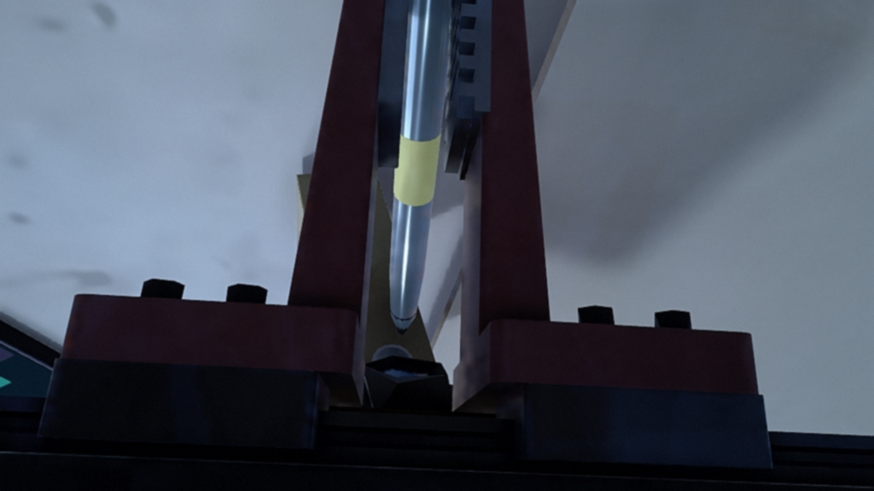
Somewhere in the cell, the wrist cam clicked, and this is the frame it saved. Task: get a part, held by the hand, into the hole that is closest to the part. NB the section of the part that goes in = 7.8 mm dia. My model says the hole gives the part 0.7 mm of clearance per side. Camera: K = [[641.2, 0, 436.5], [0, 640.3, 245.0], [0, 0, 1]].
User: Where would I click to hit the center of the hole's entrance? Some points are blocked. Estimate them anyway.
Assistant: (392, 361)
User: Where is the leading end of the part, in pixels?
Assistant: (401, 331)
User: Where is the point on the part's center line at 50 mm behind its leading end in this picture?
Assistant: (413, 196)
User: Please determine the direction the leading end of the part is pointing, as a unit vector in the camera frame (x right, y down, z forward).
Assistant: [-0.09, 0.68, 0.72]
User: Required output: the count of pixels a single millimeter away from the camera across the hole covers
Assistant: 3.1
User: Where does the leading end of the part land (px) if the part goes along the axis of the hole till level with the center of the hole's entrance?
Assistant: (400, 337)
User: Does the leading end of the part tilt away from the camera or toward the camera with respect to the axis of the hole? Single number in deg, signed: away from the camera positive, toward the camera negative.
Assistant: 1
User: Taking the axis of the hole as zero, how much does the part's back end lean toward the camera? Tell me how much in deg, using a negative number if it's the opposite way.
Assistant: 1
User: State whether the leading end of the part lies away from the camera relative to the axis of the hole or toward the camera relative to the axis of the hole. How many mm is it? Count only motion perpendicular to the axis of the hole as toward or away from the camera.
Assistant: Away, 8.2 mm
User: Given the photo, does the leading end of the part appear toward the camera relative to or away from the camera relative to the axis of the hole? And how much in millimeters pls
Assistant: Away, 8.2 mm
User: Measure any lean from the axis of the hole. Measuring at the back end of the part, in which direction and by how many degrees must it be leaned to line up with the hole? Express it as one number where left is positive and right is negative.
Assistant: -3°
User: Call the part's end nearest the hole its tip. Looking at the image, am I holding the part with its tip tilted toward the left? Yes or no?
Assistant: No
